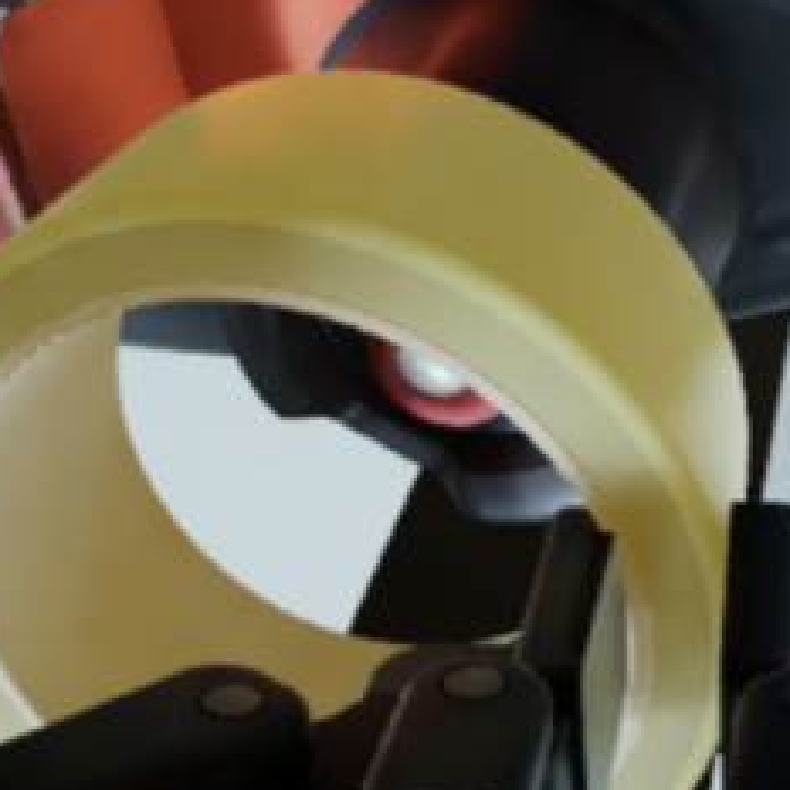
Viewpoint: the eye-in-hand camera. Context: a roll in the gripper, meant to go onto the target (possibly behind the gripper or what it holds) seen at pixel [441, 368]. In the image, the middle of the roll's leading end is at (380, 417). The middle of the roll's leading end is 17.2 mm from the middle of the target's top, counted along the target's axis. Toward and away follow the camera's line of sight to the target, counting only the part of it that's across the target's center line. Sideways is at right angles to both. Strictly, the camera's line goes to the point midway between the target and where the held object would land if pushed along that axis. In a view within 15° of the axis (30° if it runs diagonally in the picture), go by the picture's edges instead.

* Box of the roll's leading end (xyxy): [50, 66, 746, 701]
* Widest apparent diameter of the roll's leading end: 720 px
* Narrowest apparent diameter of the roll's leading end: 604 px
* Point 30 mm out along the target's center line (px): (376, 506)
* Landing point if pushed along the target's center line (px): (418, 342)
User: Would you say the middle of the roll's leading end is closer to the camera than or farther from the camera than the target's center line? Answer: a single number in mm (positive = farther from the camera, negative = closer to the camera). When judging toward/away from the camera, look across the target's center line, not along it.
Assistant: -2.6
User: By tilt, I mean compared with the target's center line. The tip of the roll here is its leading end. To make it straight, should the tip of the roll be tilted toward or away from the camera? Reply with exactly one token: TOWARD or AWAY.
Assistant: TOWARD
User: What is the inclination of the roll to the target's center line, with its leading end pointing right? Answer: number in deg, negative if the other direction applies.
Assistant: 0
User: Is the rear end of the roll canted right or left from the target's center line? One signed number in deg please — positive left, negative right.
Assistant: 0
